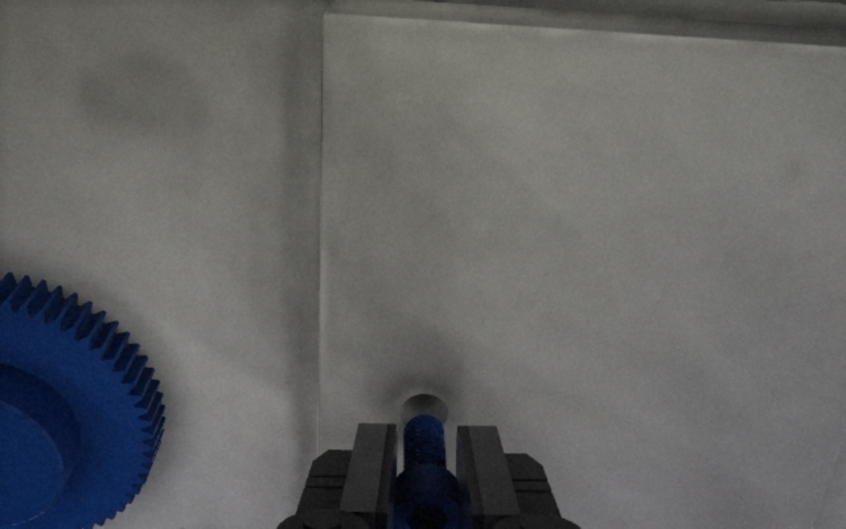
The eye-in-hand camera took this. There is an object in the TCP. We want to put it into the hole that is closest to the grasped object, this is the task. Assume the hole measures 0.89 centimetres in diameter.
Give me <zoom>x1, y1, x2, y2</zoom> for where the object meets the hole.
<zoom>320, 319, 530, 529</zoom>
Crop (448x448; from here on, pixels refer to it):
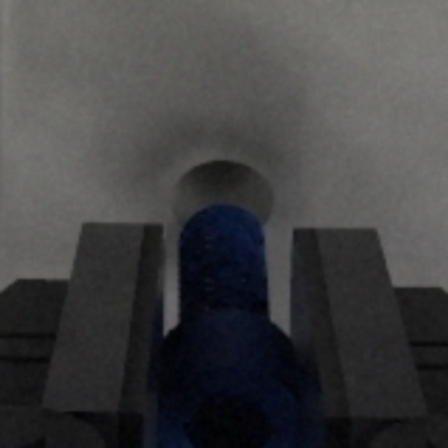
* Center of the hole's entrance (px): (221, 203)
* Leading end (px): (221, 239)
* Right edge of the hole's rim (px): (271, 203)
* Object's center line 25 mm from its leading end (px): (227, 418)
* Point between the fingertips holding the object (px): (228, 372)
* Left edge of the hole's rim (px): (171, 204)
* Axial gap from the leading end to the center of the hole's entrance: 1 mm
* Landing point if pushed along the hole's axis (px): (221, 231)
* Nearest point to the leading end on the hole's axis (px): (221, 211)

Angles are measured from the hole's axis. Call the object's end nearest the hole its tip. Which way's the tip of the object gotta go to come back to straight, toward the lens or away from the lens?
Toward

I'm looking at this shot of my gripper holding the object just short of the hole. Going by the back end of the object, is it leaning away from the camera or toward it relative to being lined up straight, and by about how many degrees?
Toward the camera, 5°

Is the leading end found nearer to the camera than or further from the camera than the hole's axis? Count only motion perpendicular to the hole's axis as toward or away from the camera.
Further

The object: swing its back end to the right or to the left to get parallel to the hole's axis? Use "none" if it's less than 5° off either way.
none
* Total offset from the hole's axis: 3 mm
